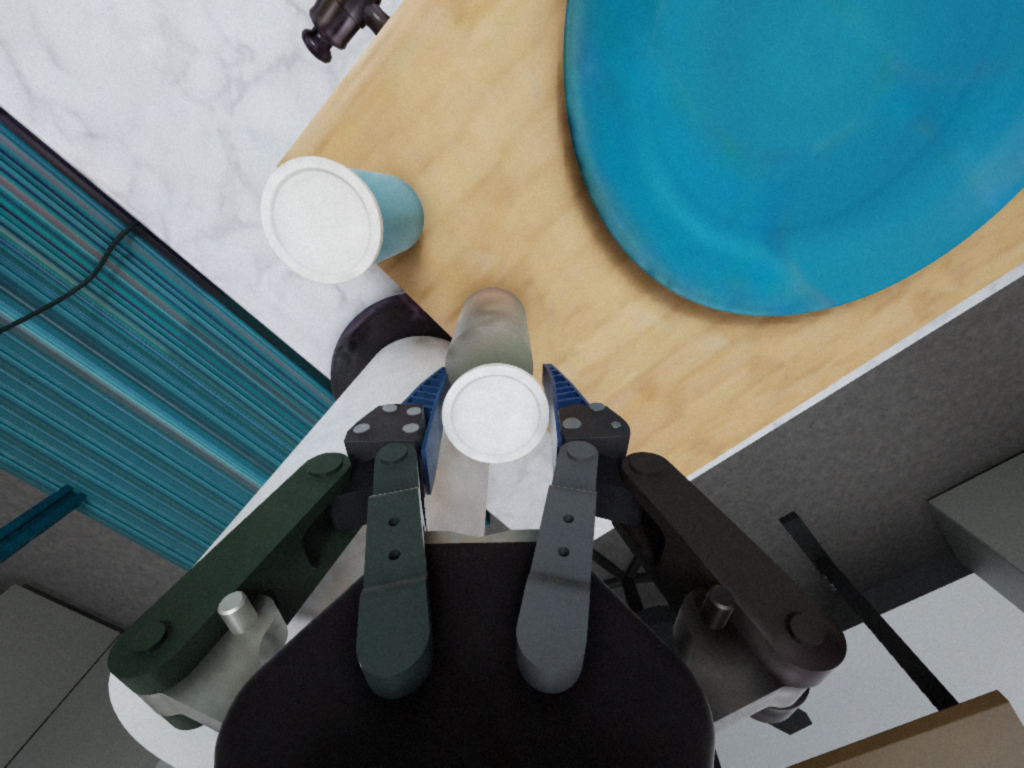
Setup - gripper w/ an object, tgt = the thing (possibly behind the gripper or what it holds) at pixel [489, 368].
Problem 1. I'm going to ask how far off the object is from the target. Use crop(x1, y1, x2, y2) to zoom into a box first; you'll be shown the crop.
crop(380, 270, 600, 490)
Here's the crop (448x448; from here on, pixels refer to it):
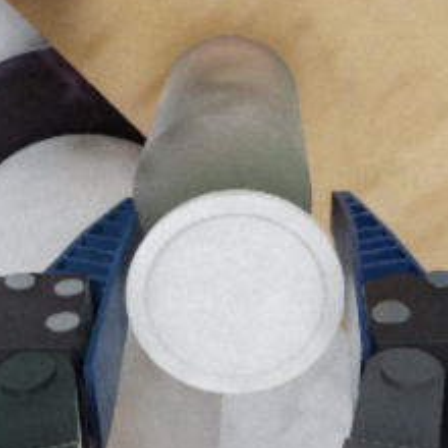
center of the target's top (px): (222, 200)
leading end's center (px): (236, 289)
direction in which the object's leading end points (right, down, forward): [-0.02, -0.37, 0.93]
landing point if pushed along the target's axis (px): (237, 242)
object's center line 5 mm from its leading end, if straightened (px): (236, 302)
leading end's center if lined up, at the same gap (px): (219, 243)
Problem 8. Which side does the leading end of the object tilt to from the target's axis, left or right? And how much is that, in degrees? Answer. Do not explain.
1° right
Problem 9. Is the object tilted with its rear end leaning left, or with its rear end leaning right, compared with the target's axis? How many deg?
1° left
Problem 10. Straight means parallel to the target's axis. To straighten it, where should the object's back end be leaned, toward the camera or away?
It should be leaned away from the camera.
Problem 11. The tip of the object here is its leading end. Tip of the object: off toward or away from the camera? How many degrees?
Away, 4°
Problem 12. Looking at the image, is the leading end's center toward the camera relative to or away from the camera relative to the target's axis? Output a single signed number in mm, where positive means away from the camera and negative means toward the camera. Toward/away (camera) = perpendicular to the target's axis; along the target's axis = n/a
10.0
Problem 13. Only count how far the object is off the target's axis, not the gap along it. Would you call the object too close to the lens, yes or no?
No
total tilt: 4°
